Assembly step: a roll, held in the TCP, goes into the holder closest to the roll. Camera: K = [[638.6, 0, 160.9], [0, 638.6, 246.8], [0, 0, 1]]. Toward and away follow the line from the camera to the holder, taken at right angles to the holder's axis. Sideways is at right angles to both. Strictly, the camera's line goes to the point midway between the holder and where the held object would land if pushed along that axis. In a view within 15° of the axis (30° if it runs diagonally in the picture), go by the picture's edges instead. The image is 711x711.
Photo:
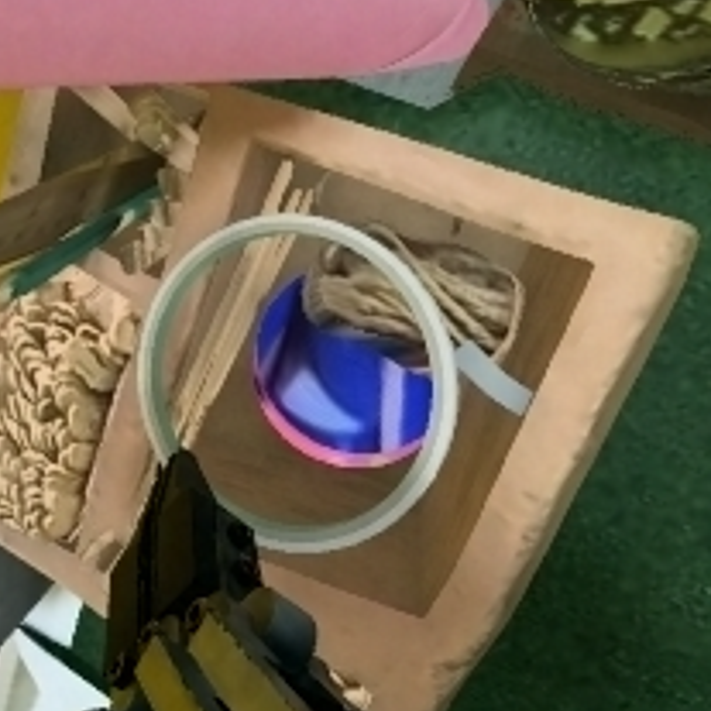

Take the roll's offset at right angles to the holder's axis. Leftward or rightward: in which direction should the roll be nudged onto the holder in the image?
Rightward
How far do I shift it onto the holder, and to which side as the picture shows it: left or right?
13.0 mm to the right
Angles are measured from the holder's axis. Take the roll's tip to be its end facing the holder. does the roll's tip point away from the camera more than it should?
yes
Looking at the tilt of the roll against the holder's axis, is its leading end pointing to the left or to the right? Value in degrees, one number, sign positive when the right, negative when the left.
15
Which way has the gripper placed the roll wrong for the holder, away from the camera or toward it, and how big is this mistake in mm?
Toward the camera, 9.2 mm.
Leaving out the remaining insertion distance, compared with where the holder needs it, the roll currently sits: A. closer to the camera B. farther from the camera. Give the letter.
A
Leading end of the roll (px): (283, 374)
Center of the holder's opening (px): (327, 395)
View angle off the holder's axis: 19°
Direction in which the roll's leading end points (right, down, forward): [0.52, 0.14, 0.84]
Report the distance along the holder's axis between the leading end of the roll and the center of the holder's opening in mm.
Can't tell exactly at this size: roughly 13 to 34 mm. A closer look would help.
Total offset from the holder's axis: 15.9 mm
